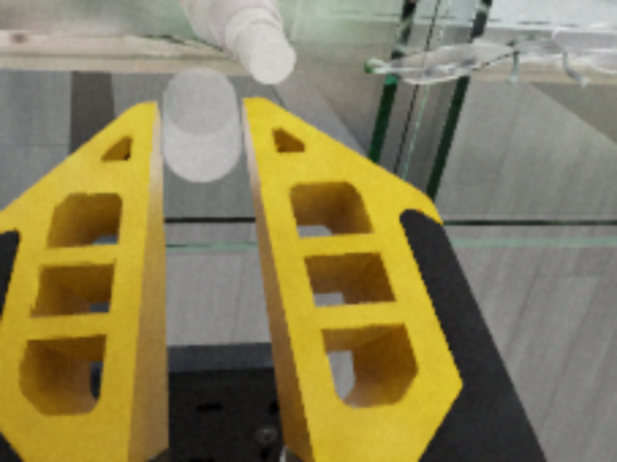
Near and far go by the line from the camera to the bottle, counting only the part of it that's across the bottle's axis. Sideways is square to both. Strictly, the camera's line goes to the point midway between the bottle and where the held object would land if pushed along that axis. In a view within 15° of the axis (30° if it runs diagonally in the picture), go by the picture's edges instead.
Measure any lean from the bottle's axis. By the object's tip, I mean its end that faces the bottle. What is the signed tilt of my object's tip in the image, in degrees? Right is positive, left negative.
5°
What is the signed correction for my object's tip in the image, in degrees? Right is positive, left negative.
-5°
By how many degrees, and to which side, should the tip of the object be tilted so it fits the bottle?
5° to the left
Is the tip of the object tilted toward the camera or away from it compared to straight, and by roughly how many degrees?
Away from the camera, 10°
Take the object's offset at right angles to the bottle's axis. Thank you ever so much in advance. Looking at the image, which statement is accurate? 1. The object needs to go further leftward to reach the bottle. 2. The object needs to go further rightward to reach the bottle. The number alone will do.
2
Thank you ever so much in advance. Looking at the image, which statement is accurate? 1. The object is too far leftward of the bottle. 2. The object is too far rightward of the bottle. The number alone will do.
1
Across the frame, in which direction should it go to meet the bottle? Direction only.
right
